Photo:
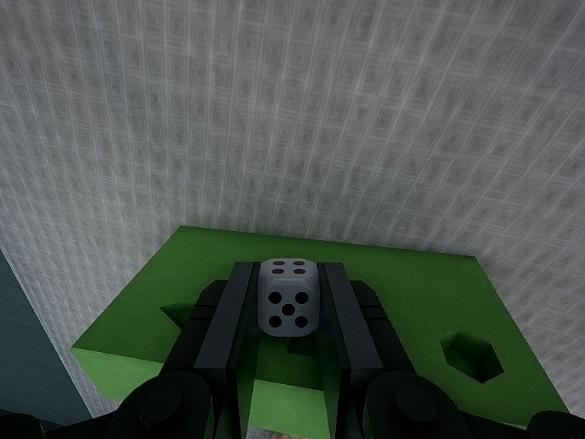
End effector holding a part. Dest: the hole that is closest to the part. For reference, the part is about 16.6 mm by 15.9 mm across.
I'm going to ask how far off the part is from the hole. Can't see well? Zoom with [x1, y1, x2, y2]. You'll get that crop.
[140, 190, 360, 410]
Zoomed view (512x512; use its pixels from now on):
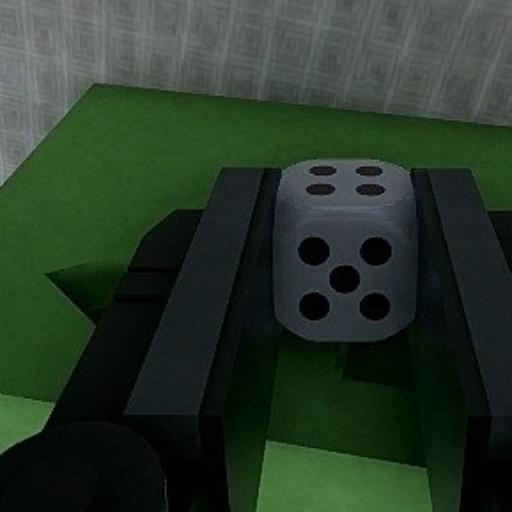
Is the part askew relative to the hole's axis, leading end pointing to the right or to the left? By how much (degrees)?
1.7° right
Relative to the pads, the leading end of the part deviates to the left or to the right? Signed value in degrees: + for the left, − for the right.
0.0
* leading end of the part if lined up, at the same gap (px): [413, 305]
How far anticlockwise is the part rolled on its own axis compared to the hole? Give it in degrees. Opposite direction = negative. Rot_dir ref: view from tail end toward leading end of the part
9.1
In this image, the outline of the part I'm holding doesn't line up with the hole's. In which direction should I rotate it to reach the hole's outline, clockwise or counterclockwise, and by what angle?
Clockwise, 9.1°.
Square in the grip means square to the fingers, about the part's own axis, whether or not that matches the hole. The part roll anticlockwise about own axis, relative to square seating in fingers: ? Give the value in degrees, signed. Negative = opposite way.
-0.3
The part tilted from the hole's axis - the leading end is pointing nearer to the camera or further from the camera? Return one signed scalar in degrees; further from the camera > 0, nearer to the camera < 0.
-19.8
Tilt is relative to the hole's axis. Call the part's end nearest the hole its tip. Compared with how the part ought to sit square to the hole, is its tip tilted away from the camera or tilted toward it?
Toward it
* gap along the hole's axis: 0.0044 m
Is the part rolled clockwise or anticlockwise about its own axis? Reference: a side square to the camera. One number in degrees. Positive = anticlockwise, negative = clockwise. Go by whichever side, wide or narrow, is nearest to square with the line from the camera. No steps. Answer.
-0.3
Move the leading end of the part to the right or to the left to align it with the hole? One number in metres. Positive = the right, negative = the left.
0.0085
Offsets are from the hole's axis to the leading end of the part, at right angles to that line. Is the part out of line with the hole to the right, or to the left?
left
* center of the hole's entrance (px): [411, 327]
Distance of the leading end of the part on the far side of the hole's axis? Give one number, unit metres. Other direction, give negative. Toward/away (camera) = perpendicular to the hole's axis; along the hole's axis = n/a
-0.0007
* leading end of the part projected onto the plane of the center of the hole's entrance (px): [344, 327]
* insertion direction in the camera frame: [-0.01, 0.84, 0.54]
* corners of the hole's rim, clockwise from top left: [355, 267], [479, 284], [479, 400], [333, 377]
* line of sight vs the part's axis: 57.1°
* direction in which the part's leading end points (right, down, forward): [-0.01, 0.98, 0.22]
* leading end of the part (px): [345, 305]
